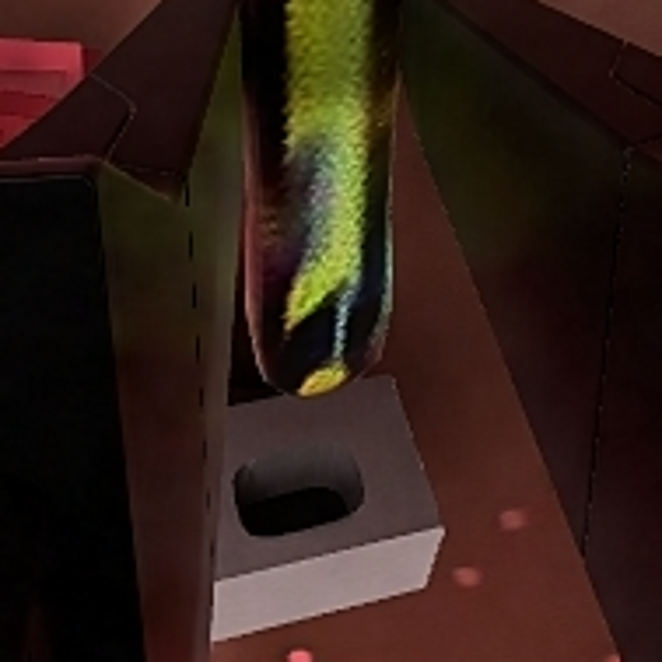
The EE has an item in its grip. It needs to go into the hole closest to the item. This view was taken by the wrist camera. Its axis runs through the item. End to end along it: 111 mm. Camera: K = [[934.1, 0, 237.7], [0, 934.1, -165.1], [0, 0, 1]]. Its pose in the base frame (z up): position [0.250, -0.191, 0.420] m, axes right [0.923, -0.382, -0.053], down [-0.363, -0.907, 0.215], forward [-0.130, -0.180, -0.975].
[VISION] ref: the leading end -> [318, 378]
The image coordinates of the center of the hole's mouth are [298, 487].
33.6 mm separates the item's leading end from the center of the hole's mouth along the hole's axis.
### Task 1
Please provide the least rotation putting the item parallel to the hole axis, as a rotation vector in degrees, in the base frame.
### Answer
[6, -1, -4]
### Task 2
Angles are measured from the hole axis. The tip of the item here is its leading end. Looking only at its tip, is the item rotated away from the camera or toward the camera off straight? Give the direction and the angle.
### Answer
Toward the camera, 5°
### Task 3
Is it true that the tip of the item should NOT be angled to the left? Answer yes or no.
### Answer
no
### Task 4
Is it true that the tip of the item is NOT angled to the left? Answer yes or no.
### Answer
yes
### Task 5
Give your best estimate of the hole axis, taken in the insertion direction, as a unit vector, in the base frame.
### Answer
[-0.41, -0.85, -0.33]
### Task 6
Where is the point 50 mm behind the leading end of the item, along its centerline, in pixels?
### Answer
[319, 106]
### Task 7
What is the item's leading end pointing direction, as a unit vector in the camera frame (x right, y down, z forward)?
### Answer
[0.03, 0.90, 0.43]
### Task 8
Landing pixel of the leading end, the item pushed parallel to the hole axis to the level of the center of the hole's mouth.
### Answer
[301, 489]
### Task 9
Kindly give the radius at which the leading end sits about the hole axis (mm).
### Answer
0.6 mm
